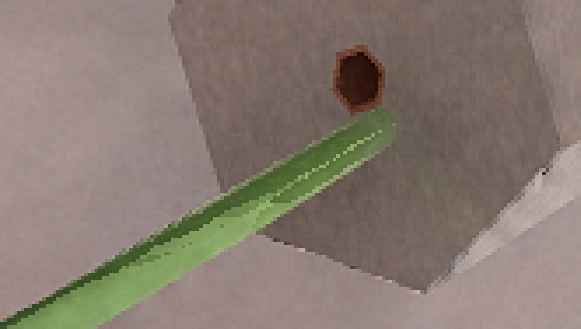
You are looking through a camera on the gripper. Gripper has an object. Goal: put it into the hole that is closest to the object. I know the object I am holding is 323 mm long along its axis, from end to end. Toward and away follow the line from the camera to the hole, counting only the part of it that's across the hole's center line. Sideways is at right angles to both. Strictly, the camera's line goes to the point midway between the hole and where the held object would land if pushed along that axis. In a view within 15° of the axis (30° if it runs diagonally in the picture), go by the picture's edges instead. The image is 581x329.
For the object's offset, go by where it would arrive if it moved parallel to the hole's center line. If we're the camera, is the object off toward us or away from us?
toward us

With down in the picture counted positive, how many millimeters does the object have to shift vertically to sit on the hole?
-4 mm

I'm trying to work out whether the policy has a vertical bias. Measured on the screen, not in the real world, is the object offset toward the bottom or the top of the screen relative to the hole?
Bottom

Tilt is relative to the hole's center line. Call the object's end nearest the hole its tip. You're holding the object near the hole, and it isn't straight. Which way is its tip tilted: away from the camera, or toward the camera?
away
